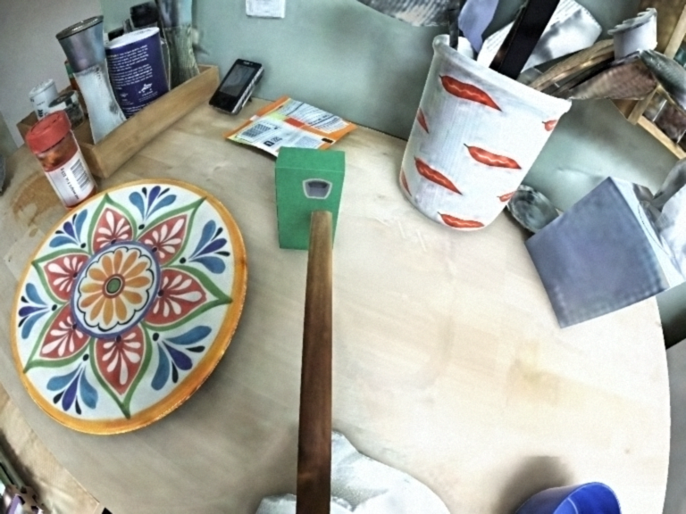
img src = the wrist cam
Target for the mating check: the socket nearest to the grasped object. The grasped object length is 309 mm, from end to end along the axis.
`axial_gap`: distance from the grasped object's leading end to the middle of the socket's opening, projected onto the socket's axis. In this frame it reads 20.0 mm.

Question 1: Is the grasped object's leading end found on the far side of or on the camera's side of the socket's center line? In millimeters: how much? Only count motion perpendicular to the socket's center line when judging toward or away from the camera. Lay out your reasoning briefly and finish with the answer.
Leading end at (321, 215), socket at (317, 188)
Gap along the axis ≈ 20.0 mm
Pushed straight in, it lands at (322, 196)
Its miss has a component of 7.1 px away from the camera
Scale that way ≈ 0.98 px/mm
Offset = 7.1 / 0.98 = 7.2 mm
So: 7.2 mm to the far side

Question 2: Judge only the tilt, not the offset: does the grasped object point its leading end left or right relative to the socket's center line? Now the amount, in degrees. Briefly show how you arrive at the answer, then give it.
Leading end at (321, 215)
50 mm back along its center line: (318, 276)
If it were straight, that would be at (318, 275)
The difference has a component of 0.9 px right
At about 1.63 px/mm, that's 0.9 / 1.63 = 0.6 mm
Its back end leans asin(0.6 / 50) = 1° that way, so its leading end points left
So: 1 deg left
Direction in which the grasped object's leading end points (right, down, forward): [-0.01, -0.82, 0.57]
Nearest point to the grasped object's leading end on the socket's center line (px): (315, 208)
